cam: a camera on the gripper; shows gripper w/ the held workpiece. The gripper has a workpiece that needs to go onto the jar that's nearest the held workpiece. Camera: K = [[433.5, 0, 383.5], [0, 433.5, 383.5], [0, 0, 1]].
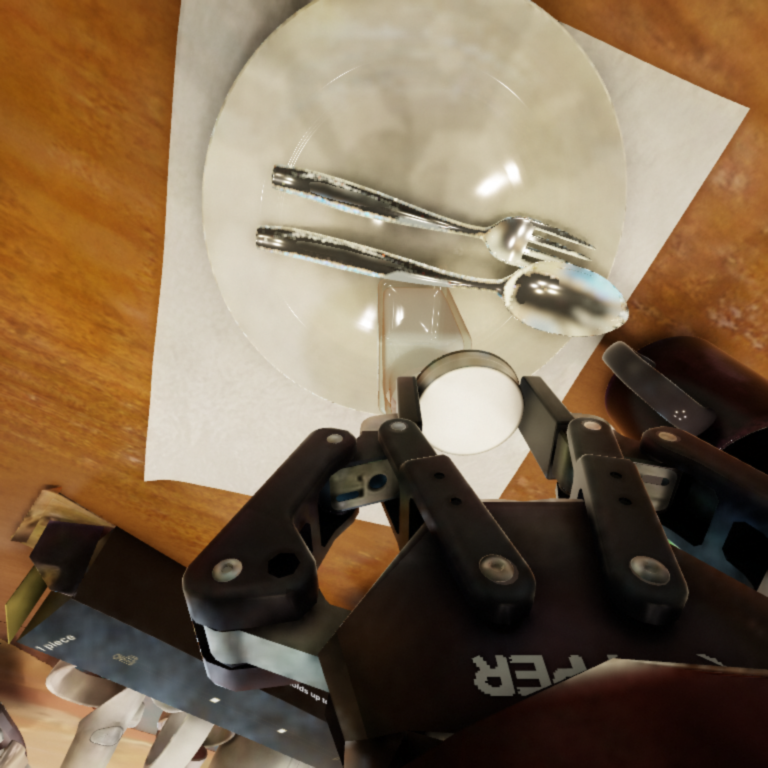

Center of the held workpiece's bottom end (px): (464, 397)
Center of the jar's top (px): (428, 404)
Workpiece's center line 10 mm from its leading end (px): (468, 411)
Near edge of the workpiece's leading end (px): (453, 350)
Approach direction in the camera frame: [-0.02, -0.51, 0.86]
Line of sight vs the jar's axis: 34°
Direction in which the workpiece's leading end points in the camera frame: [-0.01, -0.51, 0.86]
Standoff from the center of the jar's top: 6.3 mm
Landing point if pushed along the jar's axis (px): (461, 389)
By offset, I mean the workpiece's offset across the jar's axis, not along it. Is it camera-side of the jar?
Yes.
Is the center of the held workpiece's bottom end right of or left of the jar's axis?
Right
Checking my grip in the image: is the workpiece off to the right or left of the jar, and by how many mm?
Right, 14.6 mm
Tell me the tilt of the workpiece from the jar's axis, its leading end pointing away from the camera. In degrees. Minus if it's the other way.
0
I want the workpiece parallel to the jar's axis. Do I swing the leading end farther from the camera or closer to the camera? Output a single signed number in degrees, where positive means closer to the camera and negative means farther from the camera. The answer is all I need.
0
